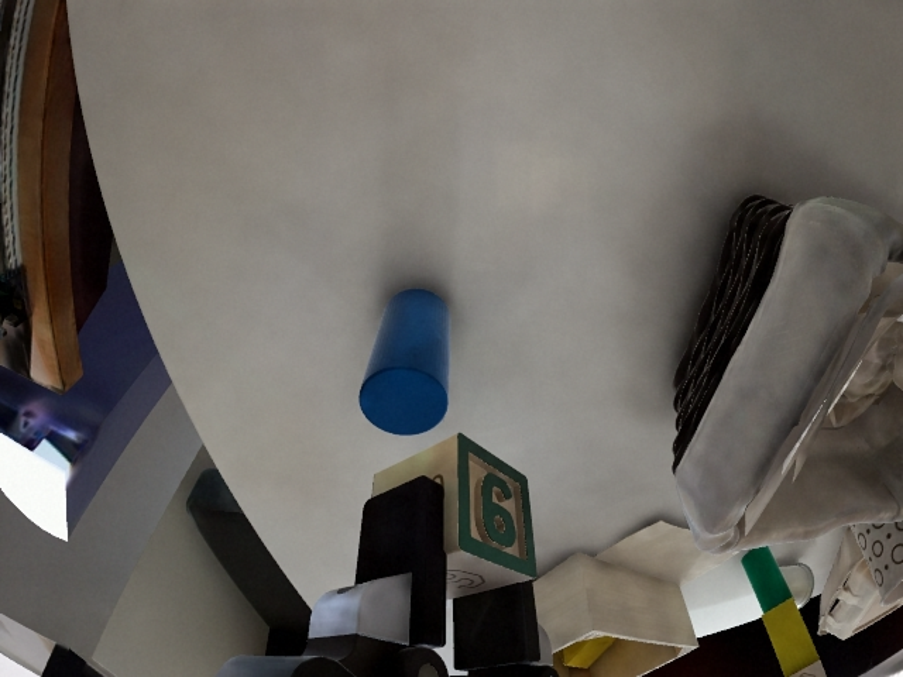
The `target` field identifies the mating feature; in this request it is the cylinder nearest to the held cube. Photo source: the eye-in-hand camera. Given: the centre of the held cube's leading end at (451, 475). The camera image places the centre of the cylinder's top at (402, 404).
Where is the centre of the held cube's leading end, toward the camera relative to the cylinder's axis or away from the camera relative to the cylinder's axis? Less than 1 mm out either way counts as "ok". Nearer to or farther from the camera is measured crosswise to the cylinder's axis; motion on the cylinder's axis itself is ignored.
ok

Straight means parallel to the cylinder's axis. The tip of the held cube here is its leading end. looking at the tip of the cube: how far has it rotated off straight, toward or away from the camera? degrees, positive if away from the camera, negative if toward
-12.3°

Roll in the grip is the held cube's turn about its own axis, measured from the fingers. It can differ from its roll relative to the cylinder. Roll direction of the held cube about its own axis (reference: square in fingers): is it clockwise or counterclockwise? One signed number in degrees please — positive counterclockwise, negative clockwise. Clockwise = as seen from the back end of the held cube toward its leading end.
0.1
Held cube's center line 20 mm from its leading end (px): (451, 542)
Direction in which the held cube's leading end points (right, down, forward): [0.00, -0.67, 0.74]
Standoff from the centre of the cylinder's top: 29.5 mm
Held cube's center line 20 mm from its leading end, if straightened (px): (451, 534)
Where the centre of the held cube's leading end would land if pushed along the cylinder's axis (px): (451, 409)
